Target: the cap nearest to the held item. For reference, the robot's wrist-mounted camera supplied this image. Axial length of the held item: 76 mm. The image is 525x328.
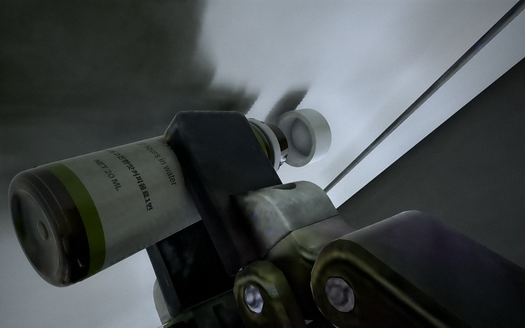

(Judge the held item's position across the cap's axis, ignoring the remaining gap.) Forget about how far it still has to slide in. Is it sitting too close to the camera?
Yes
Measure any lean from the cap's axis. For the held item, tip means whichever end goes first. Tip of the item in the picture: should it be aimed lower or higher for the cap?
lower
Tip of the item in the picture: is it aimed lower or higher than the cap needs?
higher
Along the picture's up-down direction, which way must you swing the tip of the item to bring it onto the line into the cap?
Downward
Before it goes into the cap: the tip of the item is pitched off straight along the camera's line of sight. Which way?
Away from the lens
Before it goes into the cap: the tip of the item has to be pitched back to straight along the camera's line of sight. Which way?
Toward the lens
